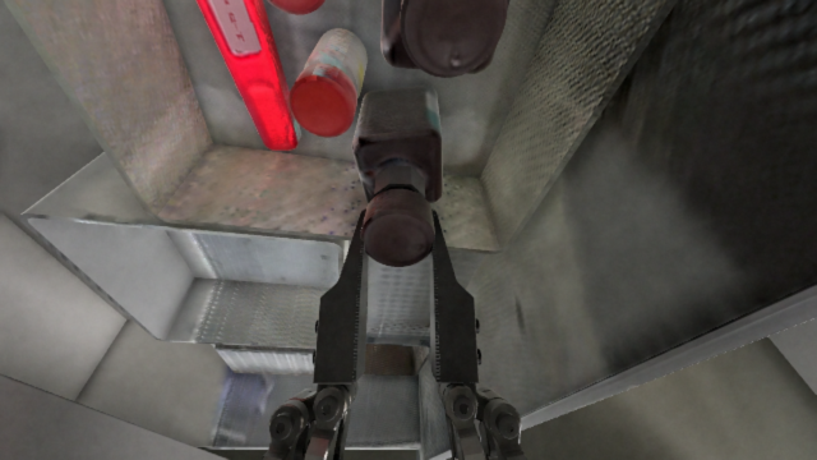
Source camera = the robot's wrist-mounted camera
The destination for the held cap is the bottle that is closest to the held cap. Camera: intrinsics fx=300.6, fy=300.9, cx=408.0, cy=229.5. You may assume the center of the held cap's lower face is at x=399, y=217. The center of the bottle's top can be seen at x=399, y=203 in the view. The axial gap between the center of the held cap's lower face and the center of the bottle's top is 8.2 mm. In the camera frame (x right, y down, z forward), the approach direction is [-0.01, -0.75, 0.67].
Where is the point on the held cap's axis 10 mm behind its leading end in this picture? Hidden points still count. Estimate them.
x=398, y=233
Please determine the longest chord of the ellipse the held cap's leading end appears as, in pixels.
68
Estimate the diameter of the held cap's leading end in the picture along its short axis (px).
55
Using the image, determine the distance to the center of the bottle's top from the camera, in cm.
12.6 cm
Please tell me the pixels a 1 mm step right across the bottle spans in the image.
2.4
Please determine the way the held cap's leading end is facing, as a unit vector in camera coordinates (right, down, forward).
[0.01, -0.62, 0.78]
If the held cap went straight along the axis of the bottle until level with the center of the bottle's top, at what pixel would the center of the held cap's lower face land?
x=399, y=203
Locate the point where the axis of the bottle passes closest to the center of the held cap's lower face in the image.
x=399, y=217
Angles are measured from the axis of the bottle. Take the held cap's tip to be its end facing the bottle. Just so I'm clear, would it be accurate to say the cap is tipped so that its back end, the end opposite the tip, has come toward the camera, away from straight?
Yes
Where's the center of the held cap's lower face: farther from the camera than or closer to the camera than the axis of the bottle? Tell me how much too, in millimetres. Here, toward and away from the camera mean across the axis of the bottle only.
0 mm
